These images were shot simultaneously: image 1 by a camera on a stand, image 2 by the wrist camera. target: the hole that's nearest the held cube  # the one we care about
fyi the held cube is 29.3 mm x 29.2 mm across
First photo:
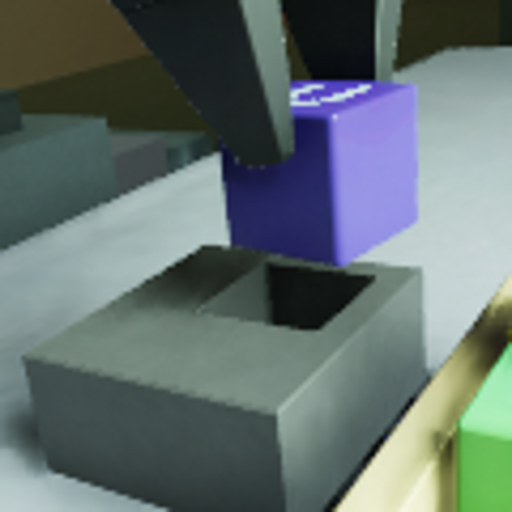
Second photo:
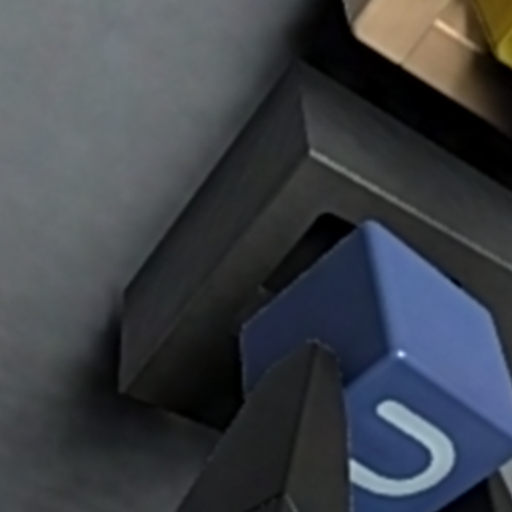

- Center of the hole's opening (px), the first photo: [287, 294]
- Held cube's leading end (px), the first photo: [323, 235]
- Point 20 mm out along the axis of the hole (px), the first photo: [279, 206]
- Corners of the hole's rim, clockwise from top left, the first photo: [192, 311], [262, 262], [379, 276], [317, 332]
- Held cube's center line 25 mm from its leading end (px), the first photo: [316, 117]
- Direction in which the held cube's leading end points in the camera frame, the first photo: [0.11, 0.91, 0.40]
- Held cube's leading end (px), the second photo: [366, 321]
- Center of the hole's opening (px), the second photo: [344, 308]
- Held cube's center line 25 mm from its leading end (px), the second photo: [388, 436]
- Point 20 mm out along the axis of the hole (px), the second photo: [358, 389]
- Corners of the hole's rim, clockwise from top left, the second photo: [324, 208], [466, 286], [362, 393], [223, 330]
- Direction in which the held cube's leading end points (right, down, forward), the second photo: [-0.14, -0.71, 0.69]
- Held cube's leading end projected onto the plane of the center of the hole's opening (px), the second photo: [356, 268]
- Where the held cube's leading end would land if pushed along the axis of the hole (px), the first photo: [327, 292]
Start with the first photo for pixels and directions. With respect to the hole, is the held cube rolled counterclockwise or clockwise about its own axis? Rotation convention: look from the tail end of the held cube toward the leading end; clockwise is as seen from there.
Clockwise
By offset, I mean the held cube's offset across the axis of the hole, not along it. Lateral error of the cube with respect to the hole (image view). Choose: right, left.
Right
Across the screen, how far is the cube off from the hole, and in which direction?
8.6 mm to the right
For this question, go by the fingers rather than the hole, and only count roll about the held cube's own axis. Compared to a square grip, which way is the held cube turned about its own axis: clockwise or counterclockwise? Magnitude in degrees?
Clockwise, 1°
